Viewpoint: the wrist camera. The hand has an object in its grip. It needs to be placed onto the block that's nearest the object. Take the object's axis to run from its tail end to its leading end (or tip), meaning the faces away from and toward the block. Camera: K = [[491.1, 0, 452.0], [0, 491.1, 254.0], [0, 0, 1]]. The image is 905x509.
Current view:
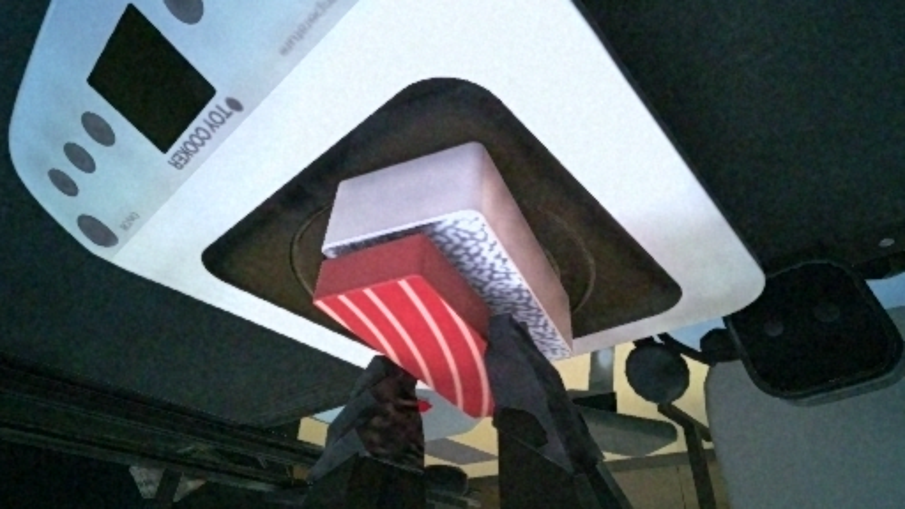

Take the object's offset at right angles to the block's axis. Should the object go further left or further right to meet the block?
right

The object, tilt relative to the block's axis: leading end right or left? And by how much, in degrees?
Left, 1°

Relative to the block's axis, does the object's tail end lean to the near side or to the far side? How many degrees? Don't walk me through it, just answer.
Near side, 1°

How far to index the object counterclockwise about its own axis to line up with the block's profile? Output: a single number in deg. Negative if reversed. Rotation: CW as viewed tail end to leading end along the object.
-1

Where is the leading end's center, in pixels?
[455, 327]

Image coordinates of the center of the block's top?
[465, 312]

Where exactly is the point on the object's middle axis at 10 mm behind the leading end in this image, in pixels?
[453, 364]

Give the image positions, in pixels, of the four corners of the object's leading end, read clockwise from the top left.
[320, 260], [424, 229], [550, 375], [473, 386]

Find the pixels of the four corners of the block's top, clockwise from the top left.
[314, 249], [476, 206], [577, 359], [459, 373]

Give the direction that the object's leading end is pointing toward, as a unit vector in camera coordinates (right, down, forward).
[0.05, -0.81, 0.59]

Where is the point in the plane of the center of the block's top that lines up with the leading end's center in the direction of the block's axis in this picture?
[455, 316]
